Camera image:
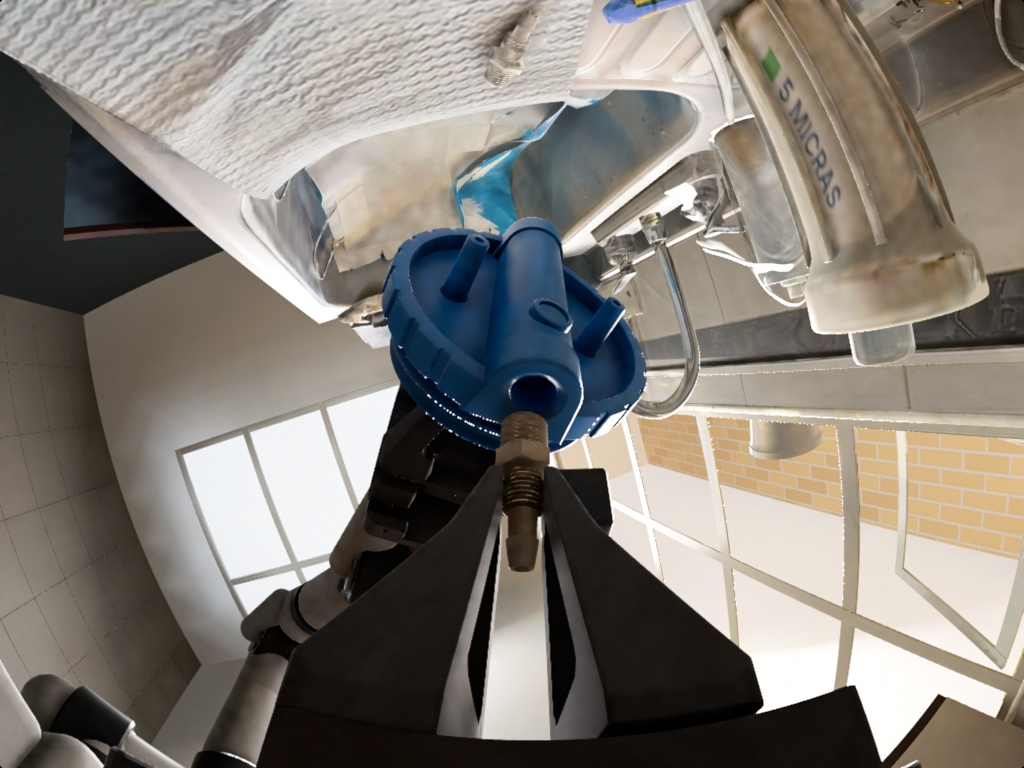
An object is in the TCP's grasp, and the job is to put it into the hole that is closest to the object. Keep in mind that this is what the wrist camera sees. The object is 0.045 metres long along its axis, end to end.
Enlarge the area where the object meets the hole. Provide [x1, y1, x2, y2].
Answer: [390, 380, 640, 630]
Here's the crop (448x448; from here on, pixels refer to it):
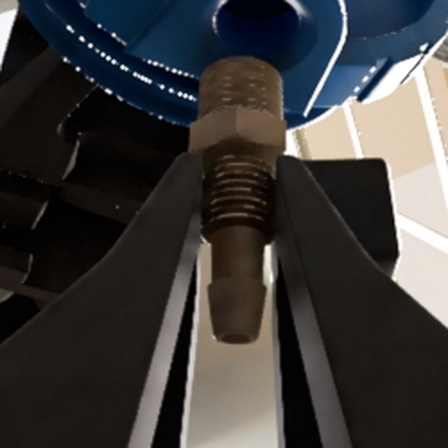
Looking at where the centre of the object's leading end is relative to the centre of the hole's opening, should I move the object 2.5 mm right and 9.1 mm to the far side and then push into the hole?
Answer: Not yet. That move goes the wrong way. Tilt the object's rear end 3.3° to the near side, pivoting on its leading end. Shift the object 2.5 mm right and 9.1 mm to the near side. Then slide it straight in.
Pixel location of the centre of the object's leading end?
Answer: [241, 80]
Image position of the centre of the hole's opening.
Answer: [256, 33]
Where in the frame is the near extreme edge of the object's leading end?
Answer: [240, 53]
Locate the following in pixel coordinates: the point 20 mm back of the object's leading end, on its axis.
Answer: [239, 184]
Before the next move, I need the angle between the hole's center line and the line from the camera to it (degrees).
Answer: 43.4°
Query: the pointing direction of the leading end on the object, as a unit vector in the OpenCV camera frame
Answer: [0.03, -0.70, 0.71]
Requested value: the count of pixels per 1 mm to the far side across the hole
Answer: 4.6
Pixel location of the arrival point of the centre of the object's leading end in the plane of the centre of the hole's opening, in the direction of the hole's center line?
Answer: [241, 73]
